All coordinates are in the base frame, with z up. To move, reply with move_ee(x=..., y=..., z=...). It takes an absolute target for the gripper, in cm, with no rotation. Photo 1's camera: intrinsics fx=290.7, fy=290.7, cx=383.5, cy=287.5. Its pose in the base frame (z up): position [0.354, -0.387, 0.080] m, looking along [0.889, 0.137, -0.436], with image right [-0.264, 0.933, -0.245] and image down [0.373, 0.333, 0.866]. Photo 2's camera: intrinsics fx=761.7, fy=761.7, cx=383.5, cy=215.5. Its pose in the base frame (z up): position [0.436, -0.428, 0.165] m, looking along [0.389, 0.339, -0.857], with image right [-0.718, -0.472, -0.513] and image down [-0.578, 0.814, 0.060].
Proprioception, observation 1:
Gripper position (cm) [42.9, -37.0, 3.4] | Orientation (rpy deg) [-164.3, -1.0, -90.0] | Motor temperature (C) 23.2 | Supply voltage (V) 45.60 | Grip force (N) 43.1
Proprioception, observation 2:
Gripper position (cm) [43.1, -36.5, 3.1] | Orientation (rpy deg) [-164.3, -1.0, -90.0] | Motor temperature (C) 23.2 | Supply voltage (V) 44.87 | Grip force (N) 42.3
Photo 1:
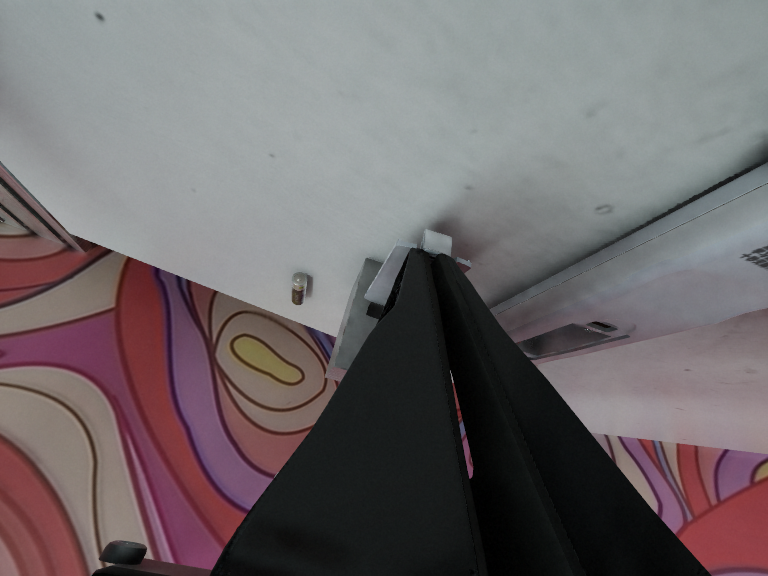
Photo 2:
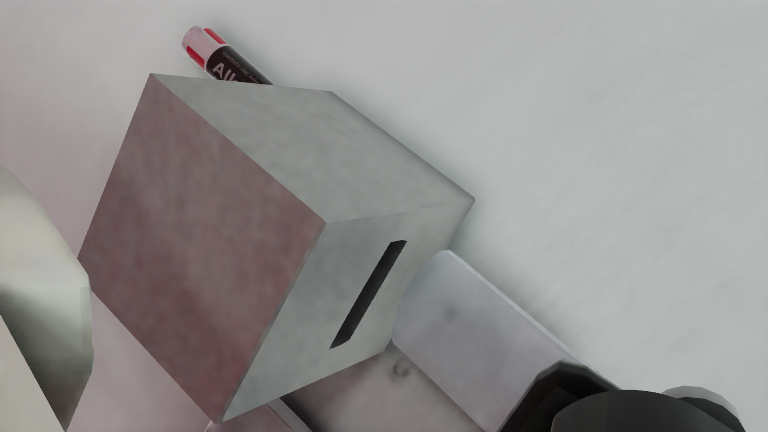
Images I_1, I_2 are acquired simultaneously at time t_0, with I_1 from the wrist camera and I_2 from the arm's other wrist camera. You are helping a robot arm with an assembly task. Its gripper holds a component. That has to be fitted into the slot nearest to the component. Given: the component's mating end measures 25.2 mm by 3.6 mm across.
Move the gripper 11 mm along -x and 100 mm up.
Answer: move_ee(x=42.0, y=-36.5, z=13.1)

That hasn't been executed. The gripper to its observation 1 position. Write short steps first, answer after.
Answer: Now at [43.1, -36.5, 3.1]
Move by [-0.2, -0.5, 0.3]
x: 43.1 - 0.2 = 42.9
y: -36.5 - 0.5 = -37.0
z: 3.1 + 0.3 = 3.4
=> move_ee(x=42.9, y=-37.0, z=3.4)

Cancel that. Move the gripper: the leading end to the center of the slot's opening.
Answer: move_ee(x=43.7, y=-35.8, z=3.4)
